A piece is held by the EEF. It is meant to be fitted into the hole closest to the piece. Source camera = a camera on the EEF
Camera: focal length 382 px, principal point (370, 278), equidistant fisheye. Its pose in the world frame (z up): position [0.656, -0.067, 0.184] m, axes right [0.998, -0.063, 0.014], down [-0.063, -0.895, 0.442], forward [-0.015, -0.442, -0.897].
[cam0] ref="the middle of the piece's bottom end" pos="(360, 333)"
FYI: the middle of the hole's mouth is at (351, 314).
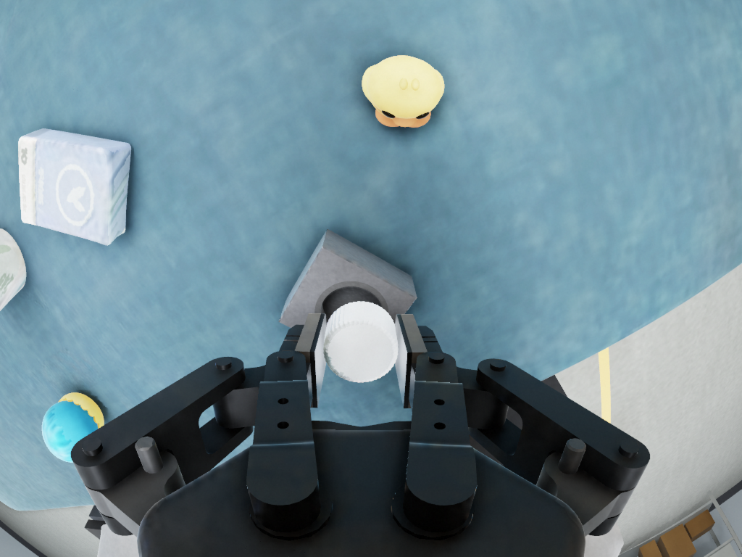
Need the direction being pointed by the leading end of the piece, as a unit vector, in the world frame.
[-0.02, -0.12, -0.99]
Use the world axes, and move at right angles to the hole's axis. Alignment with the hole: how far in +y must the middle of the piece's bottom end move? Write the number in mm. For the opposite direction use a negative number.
-6
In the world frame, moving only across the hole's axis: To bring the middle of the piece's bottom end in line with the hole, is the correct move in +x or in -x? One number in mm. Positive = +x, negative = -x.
-5
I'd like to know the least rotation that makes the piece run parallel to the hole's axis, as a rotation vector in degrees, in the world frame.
[7, -1, 0]
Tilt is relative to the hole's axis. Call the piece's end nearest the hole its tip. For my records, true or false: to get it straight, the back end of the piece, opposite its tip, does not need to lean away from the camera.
False
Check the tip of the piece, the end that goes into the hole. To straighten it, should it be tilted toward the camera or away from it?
Toward the camera
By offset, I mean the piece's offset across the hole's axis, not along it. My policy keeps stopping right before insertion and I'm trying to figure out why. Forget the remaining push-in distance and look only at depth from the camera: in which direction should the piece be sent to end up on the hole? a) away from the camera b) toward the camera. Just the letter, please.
a
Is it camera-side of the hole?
Yes.
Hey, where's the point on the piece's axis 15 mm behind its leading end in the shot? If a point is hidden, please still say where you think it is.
(360, 351)
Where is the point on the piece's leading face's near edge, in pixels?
(362, 300)
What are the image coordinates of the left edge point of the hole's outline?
(320, 312)
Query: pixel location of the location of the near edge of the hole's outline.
(352, 286)
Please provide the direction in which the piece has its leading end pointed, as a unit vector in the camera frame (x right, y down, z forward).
[-0.02, -0.33, 0.94]
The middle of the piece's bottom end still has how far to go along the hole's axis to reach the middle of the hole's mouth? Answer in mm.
26 mm
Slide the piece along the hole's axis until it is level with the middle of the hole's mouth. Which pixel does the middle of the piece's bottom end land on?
(361, 303)
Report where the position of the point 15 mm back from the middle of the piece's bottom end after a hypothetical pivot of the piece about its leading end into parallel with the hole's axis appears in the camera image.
(360, 354)
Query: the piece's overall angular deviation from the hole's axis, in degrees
7°
